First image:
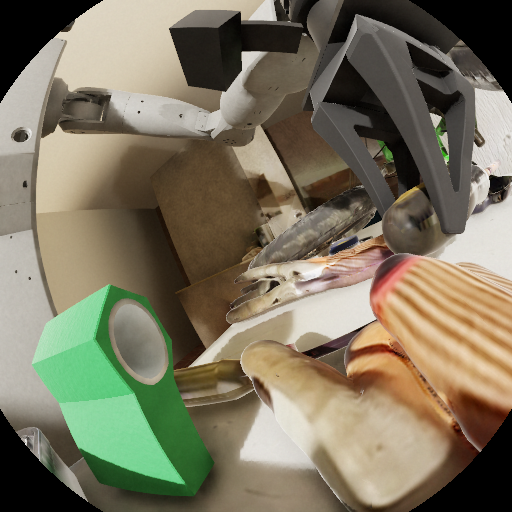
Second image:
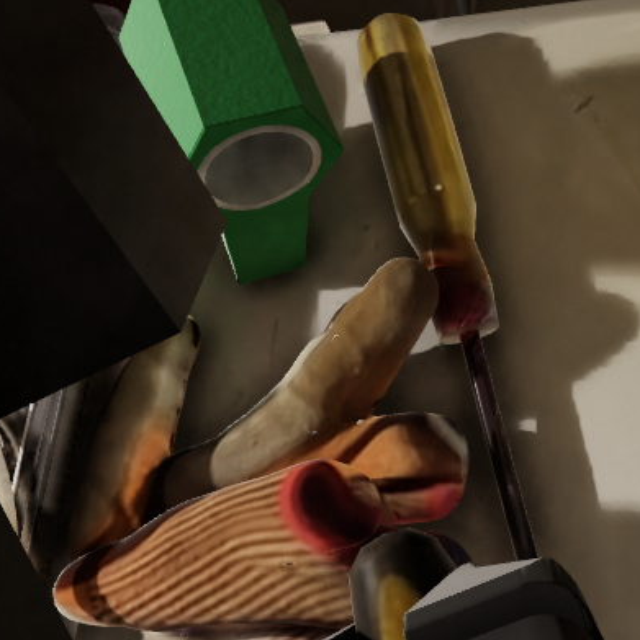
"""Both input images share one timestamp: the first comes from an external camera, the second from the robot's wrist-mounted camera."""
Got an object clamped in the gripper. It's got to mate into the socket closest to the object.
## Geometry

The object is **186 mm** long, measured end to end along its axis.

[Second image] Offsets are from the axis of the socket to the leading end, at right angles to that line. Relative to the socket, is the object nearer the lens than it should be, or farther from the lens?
Farther
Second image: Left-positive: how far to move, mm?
-3.6 mm
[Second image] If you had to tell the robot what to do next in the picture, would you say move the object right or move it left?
I'd say move it right.
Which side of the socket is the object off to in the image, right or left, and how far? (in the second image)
Left, 3.6 mm
